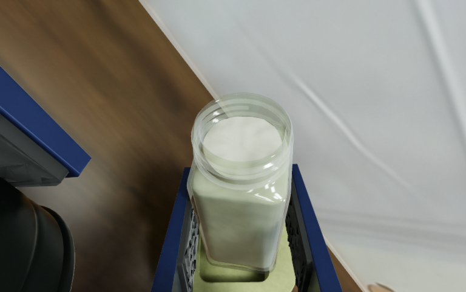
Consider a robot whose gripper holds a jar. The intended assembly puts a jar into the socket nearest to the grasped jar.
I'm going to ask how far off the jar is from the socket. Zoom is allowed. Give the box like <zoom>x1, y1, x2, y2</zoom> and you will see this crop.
<zoom>110, 42, 360, 292</zoom>
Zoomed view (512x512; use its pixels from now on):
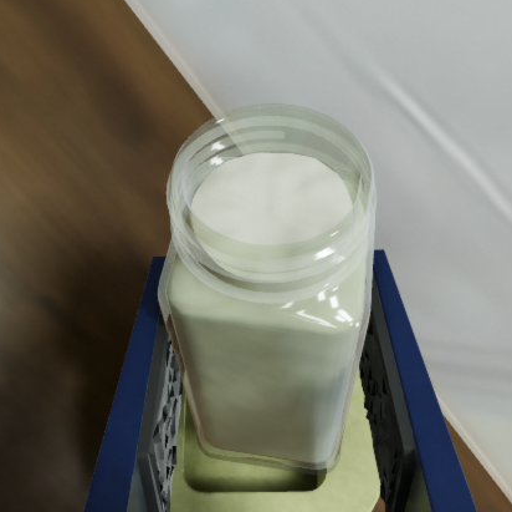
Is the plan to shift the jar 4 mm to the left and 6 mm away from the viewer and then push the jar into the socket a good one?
Not yet. That move goes the wrong way. Swing the jar's tail end 8 deg to the right and 3 deg toward the viewer, pivoting on its leading end. Roll it 11 deg anticlockwise, as seen from its tail end. Move the jar 4 mm to the left and 6 mm toward the viewer. Then slide it straight in.
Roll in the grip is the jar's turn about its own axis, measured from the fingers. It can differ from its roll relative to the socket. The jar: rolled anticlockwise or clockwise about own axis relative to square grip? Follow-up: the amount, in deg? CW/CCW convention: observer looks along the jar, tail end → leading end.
10 deg clockwise
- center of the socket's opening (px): (253, 416)
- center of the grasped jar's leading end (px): (274, 396)
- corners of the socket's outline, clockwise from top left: (186, 350), (317, 351), (328, 491), (181, 493)
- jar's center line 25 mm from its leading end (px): (274, 359)
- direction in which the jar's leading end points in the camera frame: [0.03, 0.63, 0.78]
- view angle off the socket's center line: 16 deg
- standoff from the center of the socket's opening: 6 mm
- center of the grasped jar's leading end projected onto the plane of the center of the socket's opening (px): (272, 402)
